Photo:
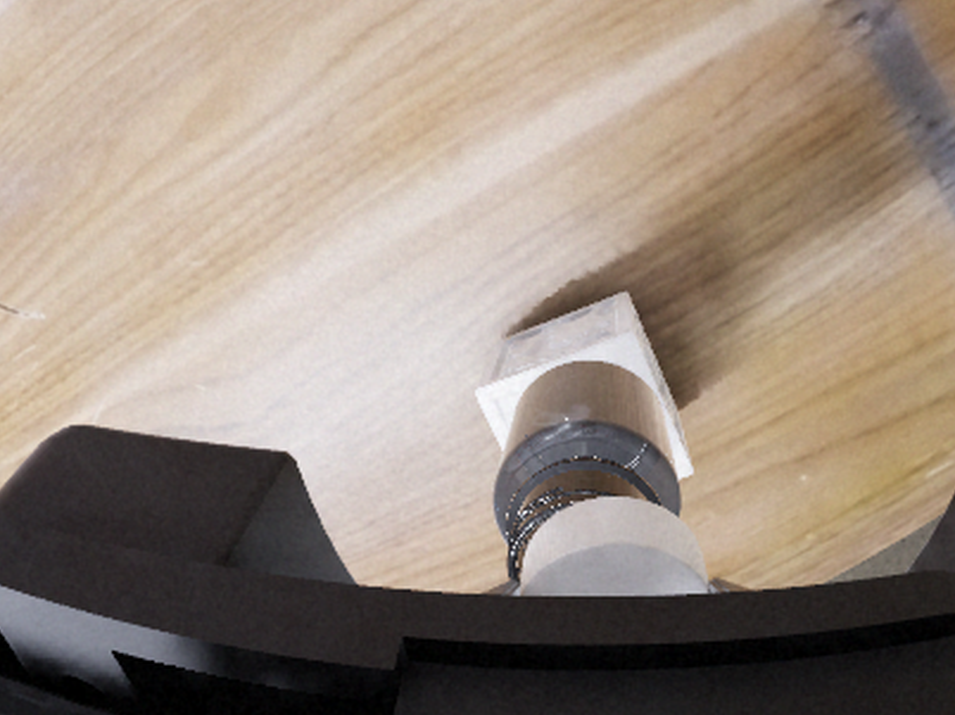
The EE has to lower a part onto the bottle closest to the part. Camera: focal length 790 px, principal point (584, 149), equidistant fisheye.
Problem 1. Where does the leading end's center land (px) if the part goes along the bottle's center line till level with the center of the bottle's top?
(613, 562)
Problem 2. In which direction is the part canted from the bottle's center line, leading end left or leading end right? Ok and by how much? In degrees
0 degrees
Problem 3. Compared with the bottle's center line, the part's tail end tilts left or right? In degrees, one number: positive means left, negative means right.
0
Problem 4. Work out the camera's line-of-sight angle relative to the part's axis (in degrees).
33 degrees
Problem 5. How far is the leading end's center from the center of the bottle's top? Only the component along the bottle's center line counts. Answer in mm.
4 mm
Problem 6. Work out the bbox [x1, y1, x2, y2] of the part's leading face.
[522, 496, 703, 641]
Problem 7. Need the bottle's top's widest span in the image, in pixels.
157 px
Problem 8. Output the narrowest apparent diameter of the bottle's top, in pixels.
124 px
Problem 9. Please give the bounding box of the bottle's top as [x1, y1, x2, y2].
[506, 504, 663, 629]
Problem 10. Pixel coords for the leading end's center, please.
(613, 572)
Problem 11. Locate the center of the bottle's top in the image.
(584, 570)
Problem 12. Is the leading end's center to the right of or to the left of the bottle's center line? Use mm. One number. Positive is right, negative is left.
6
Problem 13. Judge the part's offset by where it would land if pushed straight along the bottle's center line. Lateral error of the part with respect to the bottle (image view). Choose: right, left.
Right
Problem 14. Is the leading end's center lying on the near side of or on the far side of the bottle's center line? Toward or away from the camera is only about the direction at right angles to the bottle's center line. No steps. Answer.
Near side
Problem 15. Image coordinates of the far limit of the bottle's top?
(584, 629)
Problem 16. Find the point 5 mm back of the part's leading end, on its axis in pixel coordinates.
(614, 586)
